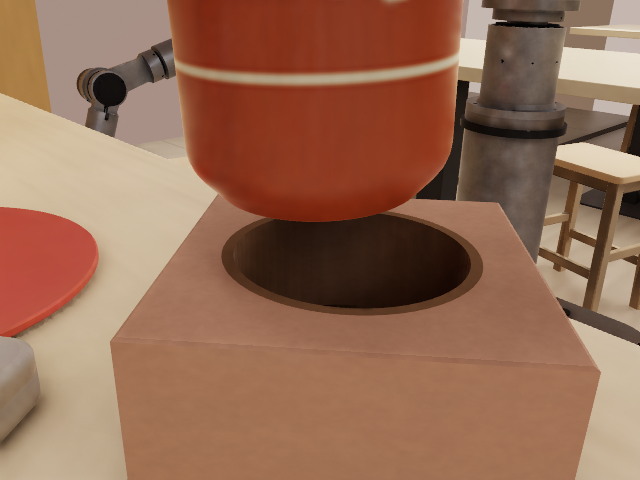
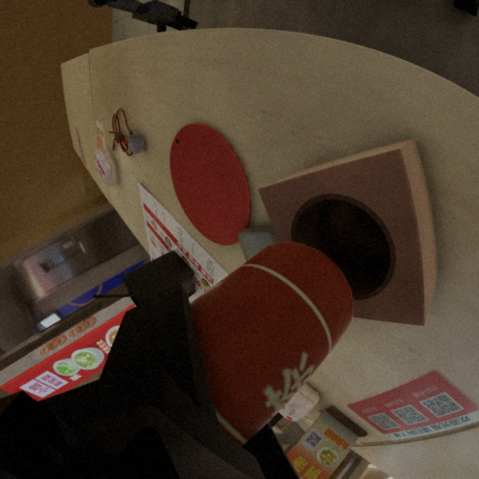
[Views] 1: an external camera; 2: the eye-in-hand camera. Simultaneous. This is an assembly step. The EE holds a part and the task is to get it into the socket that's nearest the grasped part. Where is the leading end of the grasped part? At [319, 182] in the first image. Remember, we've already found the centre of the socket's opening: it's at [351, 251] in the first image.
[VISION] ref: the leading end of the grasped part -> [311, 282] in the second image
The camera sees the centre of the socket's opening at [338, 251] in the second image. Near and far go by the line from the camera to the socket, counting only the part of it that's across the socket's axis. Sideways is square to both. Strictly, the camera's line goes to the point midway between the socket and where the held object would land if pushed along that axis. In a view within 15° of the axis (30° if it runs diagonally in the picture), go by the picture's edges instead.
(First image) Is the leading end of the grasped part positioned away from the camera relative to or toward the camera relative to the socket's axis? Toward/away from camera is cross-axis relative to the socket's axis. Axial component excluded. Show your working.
The first image: leading end at [319, 182], socket at [351, 251]
The second image: leading end at [311, 282], socket at [338, 251]
Let g be the gap along the axis, d the offset away from the first image's camera, and s the offset to the right in the first image
s ≈ -9.3 mm
In the first image it looks 17.4 mm out along the axis: 0.92 g + 0.4 d + 0.01 s = 17.4
In the second image it looks 1.0 mm across the axis (down is positive): -0.81 d + 0.58 s = 1.0
Solving: g = 22.4 mm, d = -7.9 mm
Answer: Toward
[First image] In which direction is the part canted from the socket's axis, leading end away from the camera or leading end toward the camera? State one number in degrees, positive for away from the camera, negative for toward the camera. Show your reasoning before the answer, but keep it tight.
If it were straight, the part would be seen about 73° from end-on
It's seen about 70° from end-on
Its tail end leans 73 - 70 = 3° toward the camera, so its leading end points away from the camera
Answer: 3
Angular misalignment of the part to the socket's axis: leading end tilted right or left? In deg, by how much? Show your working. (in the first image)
Leading end at [319, 182]
30 mm back along its center line: [317, 63]
If it were straight, that would be at [322, 62]
The difference has a component of 5.5 px left
At about 4.17 px/mm, that's 5.5 / 4.17 = 1.3 mm
Its tail end leans asin(1.3 / 30) = 2° that way, so its leading end points right
Answer: 2° right
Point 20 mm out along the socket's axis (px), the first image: [354, 184]
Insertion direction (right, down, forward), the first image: [-0.02, 0.92, 0.39]
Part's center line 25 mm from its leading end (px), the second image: [285, 309]
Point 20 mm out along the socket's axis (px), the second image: [323, 268]
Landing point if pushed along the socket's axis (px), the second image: [330, 263]
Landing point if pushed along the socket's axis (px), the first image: [317, 261]
